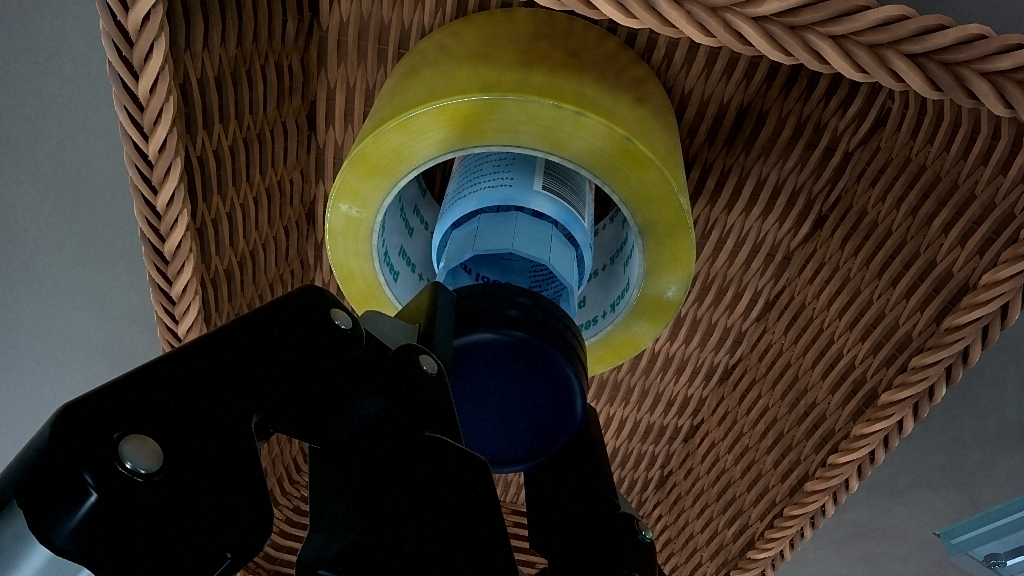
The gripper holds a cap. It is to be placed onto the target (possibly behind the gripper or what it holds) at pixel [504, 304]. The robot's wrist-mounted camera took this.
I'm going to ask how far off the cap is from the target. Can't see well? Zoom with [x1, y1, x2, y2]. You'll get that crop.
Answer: [360, 210, 630, 480]
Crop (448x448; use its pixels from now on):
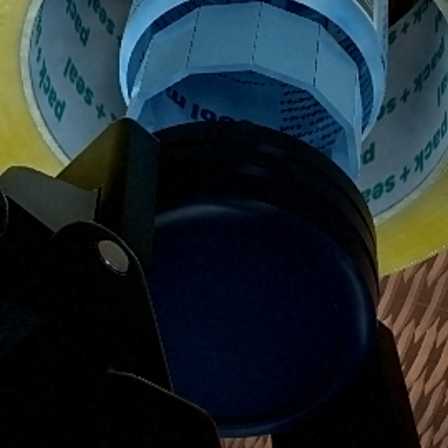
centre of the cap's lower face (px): (227, 243)
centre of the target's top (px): (239, 157)
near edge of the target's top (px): (253, 63)
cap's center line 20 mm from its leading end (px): (213, 333)
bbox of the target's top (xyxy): [120, 63, 358, 239]
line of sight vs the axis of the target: 43 degrees
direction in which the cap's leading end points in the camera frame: [0.08, -0.54, 0.84]
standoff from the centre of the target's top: 19.2 mm
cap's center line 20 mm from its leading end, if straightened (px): (211, 347)
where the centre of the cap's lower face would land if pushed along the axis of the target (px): (240, 158)
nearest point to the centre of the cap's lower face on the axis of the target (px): (225, 242)
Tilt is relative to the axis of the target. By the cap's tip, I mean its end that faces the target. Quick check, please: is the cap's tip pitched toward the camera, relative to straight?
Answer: No
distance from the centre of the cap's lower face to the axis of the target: 0.3 mm
